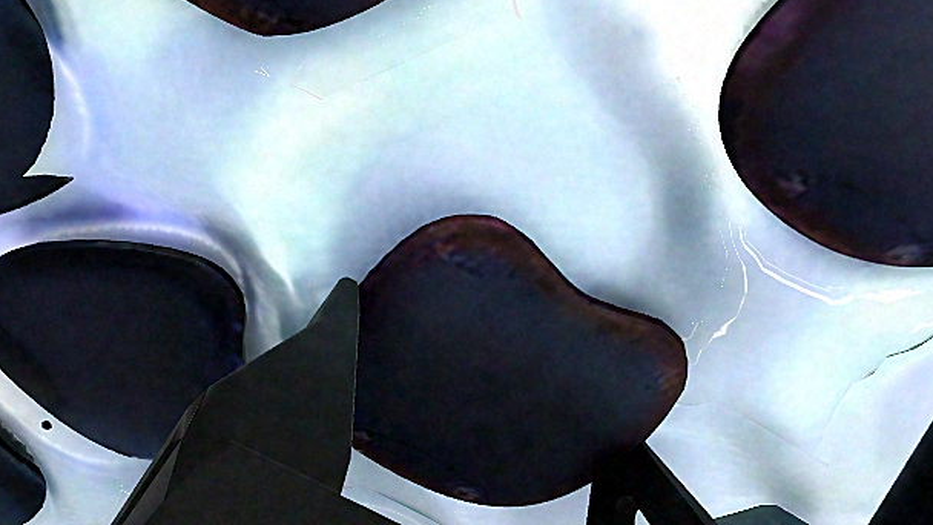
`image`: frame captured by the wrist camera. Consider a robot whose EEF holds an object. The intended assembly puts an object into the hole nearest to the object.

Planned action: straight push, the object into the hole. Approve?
Not yet. Shift the object 0.8 mm right and 26.2 mm closer to the camera. Then guide it straight in.

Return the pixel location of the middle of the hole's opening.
[495, 268]

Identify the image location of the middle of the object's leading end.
[488, 373]

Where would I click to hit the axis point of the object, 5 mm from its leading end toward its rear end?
[487, 389]

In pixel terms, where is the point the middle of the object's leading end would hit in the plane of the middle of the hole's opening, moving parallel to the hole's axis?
[488, 356]

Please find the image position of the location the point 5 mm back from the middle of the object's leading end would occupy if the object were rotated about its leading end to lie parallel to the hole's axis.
[487, 389]
